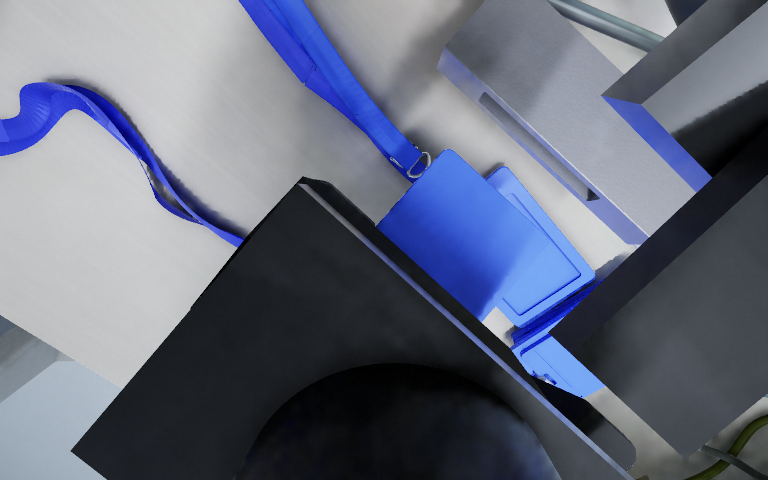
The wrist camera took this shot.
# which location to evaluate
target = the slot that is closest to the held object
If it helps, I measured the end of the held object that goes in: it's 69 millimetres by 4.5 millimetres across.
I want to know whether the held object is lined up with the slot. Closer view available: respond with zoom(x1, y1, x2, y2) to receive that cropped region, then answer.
zoom(400, 10, 670, 280)
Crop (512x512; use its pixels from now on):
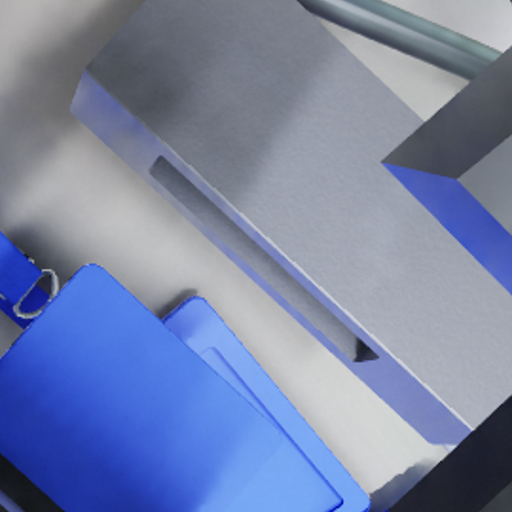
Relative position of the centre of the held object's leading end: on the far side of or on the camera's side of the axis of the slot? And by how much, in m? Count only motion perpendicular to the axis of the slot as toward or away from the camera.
0.0016 m to the far side
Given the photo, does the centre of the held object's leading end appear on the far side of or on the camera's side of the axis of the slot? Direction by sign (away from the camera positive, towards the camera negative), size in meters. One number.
0.0016
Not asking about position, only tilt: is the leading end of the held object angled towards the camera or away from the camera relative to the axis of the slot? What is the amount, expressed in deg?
0°
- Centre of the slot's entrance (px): (261, 262)
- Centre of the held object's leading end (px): (188, 348)
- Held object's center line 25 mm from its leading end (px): (124, 421)
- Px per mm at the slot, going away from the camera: 2.1
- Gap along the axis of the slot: 0.0284 m
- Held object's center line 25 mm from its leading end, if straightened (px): (123, 421)
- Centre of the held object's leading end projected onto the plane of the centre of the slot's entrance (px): (260, 266)
